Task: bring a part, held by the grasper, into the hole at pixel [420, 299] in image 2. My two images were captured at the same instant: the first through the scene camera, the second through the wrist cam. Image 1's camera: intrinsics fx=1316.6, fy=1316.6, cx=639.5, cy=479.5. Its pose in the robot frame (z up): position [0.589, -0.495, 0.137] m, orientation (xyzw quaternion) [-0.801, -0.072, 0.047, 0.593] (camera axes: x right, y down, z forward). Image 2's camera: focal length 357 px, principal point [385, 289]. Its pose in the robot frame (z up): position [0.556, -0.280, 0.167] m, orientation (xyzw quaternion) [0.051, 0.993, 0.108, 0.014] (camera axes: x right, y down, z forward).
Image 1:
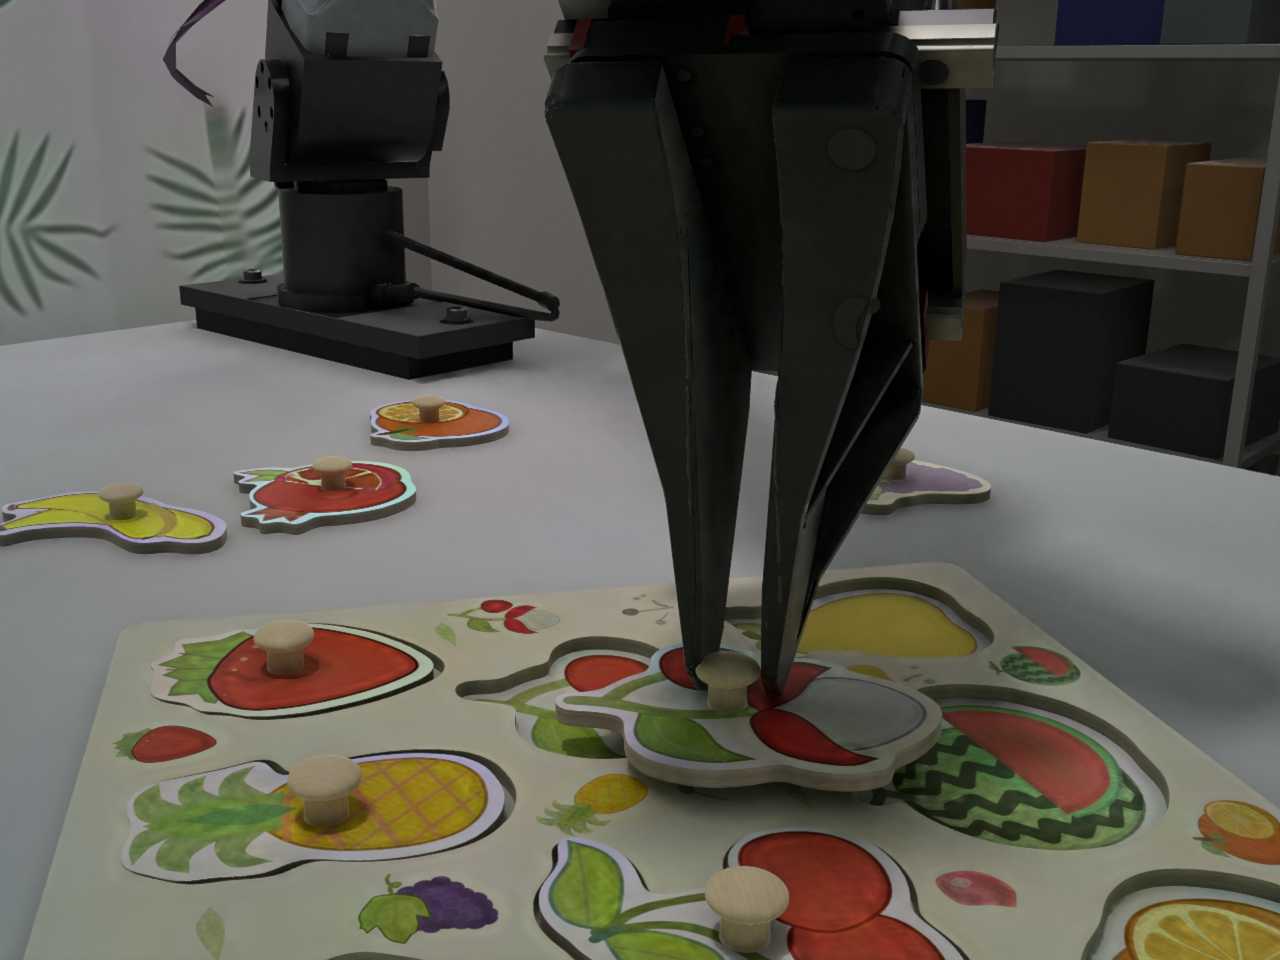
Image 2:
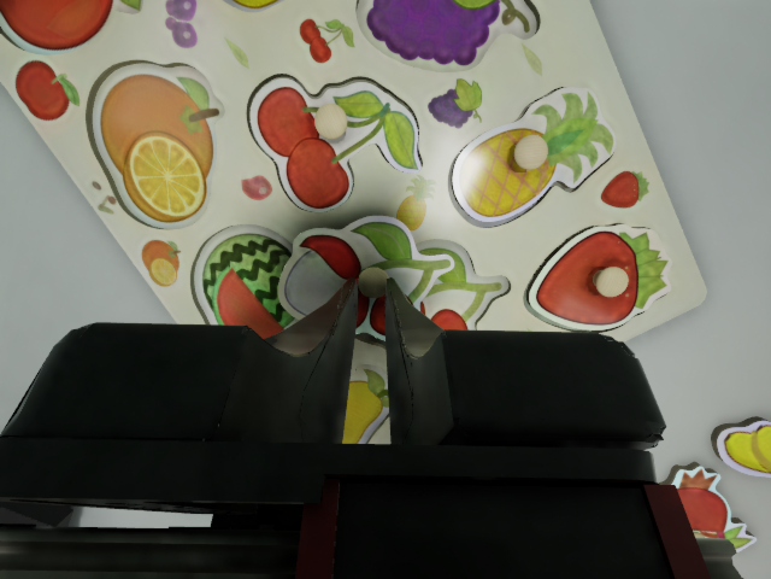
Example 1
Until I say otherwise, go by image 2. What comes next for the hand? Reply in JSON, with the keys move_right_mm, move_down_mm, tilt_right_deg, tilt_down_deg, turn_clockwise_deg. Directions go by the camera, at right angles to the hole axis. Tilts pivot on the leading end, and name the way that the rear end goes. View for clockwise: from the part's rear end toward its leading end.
{"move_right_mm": 25.5, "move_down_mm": 11.5, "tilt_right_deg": -1, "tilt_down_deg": 1, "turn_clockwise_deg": 0}
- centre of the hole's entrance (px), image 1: [642, 701]
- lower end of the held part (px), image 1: [748, 723]
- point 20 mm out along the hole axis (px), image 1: [643, 616]
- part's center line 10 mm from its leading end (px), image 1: [749, 679]
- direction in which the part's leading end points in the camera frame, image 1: [0.00, 0.95, 0.30]
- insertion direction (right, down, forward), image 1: [-0.01, 0.96, 0.29]
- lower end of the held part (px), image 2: [364, 277]
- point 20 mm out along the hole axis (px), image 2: [424, 311]
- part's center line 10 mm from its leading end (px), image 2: [363, 281]
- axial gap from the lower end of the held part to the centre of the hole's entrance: 4.3 mm
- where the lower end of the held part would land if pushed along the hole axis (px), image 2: [365, 275]
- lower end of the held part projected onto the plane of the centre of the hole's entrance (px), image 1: [747, 742]
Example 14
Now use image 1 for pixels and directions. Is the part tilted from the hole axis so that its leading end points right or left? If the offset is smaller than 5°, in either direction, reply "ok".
ok
